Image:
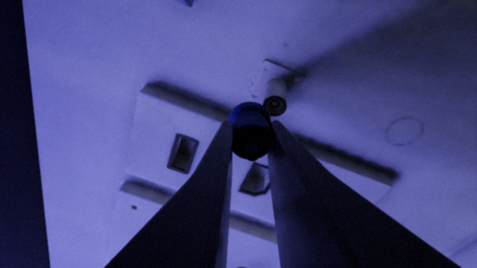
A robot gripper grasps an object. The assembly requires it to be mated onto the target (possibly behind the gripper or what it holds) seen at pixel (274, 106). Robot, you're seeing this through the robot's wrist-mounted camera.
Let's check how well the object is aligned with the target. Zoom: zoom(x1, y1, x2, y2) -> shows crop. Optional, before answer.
zoom(190, 60, 310, 180)
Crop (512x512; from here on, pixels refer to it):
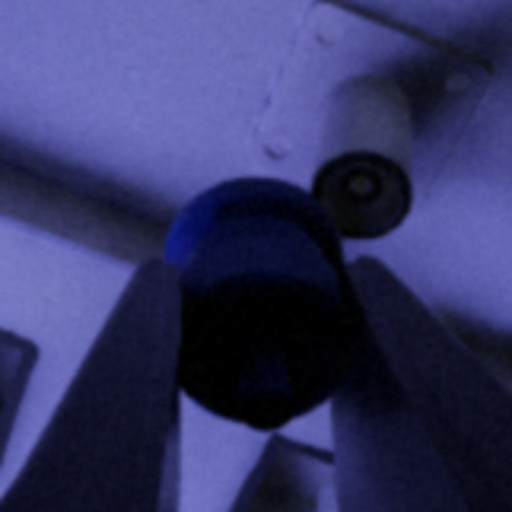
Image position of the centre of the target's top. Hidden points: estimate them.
(360, 199)
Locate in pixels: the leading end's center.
(253, 253)
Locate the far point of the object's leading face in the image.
(246, 327)
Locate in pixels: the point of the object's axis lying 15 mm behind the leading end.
(265, 357)
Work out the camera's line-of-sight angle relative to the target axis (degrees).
30
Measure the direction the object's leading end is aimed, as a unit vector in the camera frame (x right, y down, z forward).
[-0.03, -0.54, 0.84]
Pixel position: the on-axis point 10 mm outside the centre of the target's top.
(356, 265)
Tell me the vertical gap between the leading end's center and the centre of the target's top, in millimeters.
3.4
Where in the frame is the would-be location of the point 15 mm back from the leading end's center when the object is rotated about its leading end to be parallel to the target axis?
(232, 364)
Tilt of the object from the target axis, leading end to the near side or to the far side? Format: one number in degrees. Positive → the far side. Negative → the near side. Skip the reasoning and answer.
4
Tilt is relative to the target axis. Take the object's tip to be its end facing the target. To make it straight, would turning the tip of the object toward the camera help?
Yes
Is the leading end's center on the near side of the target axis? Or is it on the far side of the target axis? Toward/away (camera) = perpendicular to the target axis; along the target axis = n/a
far side
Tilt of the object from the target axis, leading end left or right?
left
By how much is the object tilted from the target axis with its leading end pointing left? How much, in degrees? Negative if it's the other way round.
9
